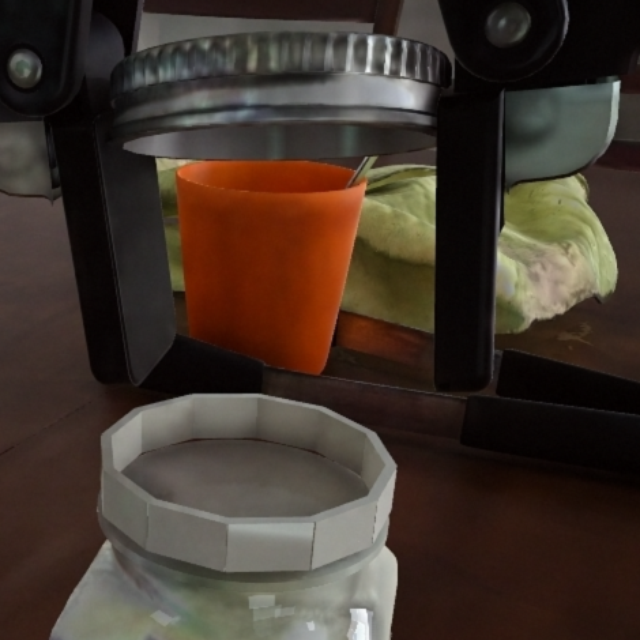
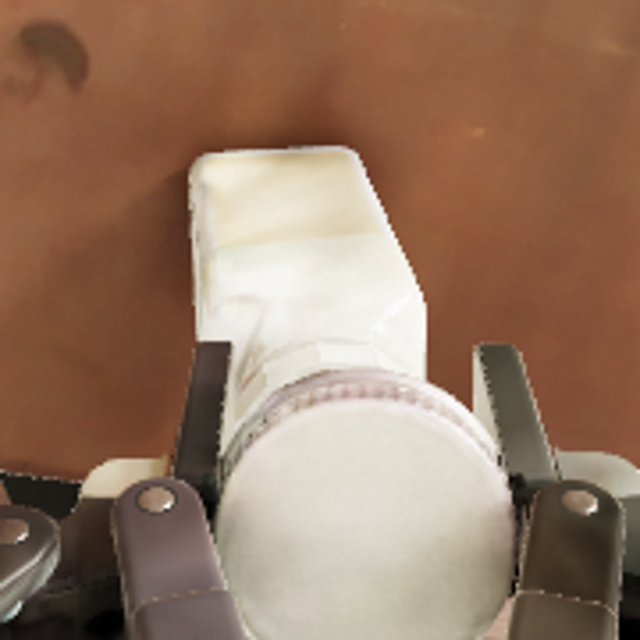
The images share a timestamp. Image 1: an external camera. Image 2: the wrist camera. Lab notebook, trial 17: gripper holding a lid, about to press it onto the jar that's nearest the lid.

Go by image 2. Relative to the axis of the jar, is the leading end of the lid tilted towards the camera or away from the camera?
away

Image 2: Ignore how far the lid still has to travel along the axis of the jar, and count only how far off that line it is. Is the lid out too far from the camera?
No

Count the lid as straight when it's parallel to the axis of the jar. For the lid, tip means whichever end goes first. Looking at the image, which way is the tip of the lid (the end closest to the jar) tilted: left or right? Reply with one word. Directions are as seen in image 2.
right
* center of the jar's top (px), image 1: (245, 449)
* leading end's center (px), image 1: (276, 147)
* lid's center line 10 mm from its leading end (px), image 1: (277, 67)
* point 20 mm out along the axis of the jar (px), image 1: (254, 302)
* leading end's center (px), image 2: (361, 515)
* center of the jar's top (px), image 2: (335, 456)
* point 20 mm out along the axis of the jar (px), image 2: (352, 527)
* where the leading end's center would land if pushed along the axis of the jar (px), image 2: (326, 383)
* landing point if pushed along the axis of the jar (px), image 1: (258, 405)
